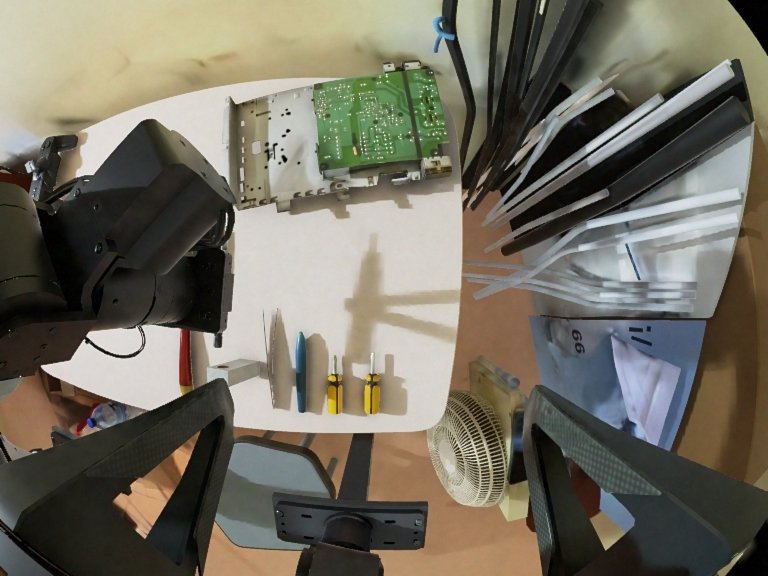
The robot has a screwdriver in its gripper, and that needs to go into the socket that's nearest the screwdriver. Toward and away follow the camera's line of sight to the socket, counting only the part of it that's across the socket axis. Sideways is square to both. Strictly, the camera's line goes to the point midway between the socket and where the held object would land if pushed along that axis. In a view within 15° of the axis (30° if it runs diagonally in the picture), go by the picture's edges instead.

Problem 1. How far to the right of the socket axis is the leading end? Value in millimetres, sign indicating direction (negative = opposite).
-5.8
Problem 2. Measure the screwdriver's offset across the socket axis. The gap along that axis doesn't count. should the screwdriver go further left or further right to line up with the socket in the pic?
further right
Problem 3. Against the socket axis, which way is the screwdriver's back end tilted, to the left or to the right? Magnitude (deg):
Right, 2 degrees
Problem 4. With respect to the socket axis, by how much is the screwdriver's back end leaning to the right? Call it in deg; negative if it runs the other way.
2
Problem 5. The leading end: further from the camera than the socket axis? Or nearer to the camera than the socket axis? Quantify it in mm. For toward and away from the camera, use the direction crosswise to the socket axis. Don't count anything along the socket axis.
Hard to tell from this view: somewhere between 24.0 mm nearer and 2.0 mm nearer. I'd look again from closer, or from another side.
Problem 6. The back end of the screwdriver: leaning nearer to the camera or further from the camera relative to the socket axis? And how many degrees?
Nearer, 3 degrees
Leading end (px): (217, 347)
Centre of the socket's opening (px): (223, 366)
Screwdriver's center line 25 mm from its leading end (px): (218, 324)
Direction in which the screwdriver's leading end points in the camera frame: [-0.08, 1.00, 0.00]
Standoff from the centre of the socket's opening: 23.0 mm
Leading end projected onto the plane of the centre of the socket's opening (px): (218, 368)
